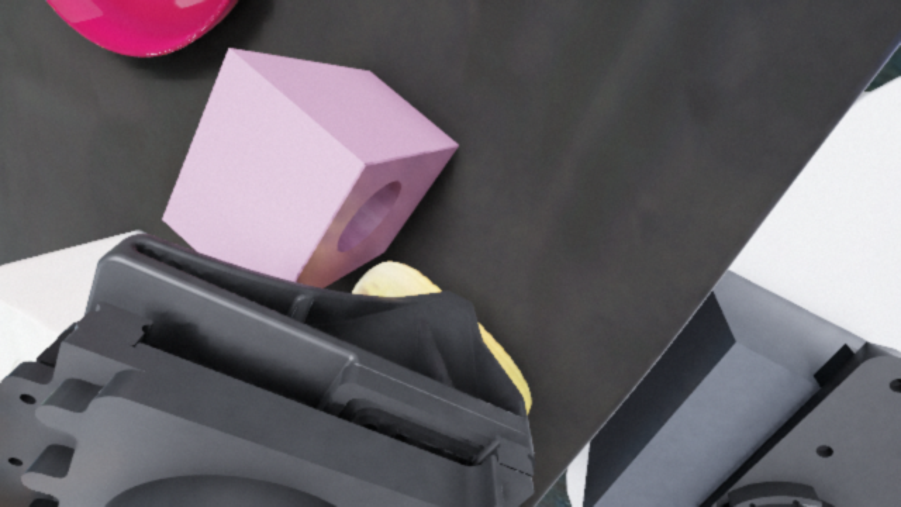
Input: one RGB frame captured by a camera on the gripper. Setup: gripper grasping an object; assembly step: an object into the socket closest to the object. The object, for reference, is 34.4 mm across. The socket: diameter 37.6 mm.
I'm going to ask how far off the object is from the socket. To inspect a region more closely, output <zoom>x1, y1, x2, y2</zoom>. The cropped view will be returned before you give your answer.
<zoom>220, 140, 490, 410</zoom>
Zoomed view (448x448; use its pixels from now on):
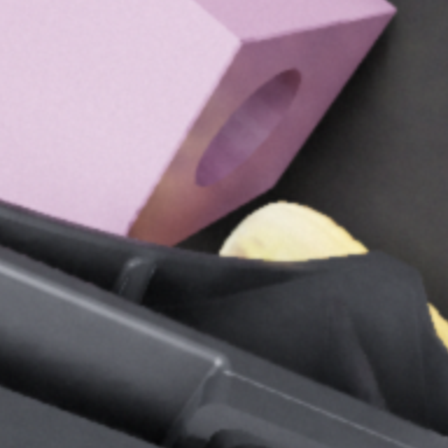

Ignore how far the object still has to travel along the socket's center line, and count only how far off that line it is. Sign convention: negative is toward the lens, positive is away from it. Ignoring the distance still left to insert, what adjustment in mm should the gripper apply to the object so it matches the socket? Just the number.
-5

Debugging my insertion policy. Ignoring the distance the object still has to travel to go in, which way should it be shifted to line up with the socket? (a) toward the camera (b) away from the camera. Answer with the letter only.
a

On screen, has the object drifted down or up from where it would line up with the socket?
Down

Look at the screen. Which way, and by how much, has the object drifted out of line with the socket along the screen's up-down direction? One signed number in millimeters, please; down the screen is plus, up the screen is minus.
+21 mm

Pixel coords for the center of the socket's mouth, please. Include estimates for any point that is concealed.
[249, 128]

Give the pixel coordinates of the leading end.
[235, 231]

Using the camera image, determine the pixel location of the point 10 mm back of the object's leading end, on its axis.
[266, 257]

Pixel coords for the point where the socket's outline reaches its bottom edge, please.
[197, 186]

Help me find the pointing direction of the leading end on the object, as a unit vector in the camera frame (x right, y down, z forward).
[-0.77, -0.63, 0.09]

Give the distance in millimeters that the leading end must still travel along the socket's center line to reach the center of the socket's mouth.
13 mm

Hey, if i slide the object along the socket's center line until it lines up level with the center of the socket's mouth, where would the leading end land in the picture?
[196, 196]

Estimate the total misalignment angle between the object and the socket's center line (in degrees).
2
